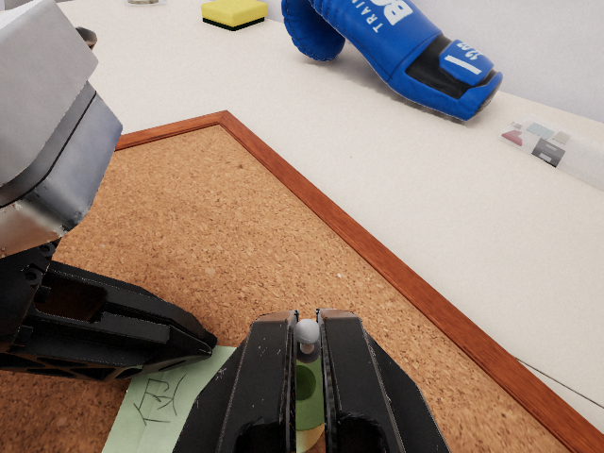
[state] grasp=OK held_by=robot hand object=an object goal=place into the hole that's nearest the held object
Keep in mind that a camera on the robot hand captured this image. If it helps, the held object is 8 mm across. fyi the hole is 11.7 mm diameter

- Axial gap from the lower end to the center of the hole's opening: 15.9 mm
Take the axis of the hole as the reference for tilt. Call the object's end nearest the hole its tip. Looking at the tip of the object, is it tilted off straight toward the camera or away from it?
Away
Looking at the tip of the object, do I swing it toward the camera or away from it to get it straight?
Toward
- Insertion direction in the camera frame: [-0.09, 0.69, 0.71]
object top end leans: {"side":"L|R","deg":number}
{"side":"L","deg":5}
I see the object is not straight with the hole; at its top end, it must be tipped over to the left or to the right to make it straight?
It must be tipped to the right.
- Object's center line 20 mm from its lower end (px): (307, 336)
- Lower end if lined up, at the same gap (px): (303, 364)
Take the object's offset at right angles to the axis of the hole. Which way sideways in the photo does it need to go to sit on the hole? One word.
left
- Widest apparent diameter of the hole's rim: 36 px
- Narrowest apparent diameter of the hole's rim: 34 px
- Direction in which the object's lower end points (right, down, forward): [0.00, 0.68, 0.73]
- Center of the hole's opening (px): (299, 382)
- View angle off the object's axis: 20°
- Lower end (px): (306, 364)
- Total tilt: 5°
